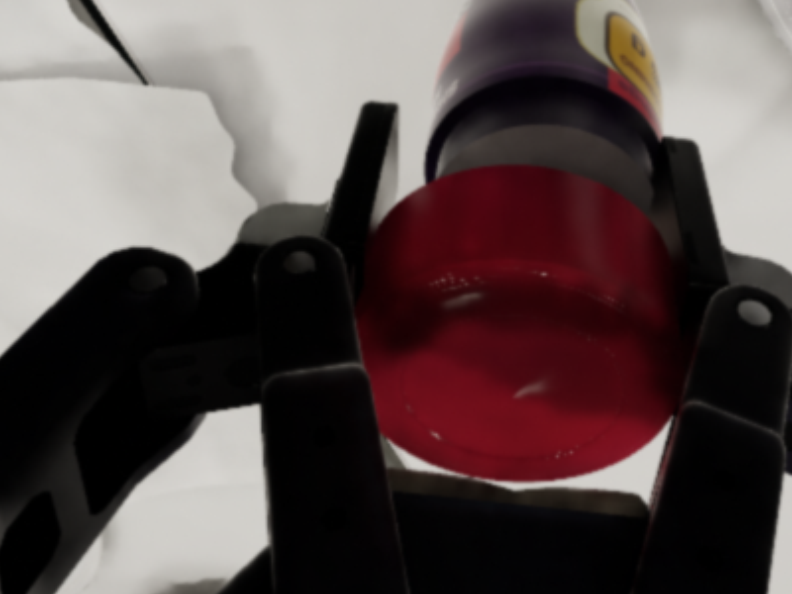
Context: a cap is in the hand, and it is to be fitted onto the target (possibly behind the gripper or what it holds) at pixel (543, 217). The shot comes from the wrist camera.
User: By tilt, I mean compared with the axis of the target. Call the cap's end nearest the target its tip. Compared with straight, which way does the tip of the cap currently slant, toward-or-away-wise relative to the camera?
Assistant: Toward the camera

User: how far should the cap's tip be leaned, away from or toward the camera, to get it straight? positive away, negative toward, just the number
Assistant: +1.7°

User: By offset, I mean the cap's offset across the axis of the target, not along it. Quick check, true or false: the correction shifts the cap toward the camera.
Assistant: False

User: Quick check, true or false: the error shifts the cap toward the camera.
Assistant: True

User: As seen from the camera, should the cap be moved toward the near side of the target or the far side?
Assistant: far

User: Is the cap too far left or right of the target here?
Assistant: left

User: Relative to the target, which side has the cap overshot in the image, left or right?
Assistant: Left

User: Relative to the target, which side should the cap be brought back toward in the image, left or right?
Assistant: Right
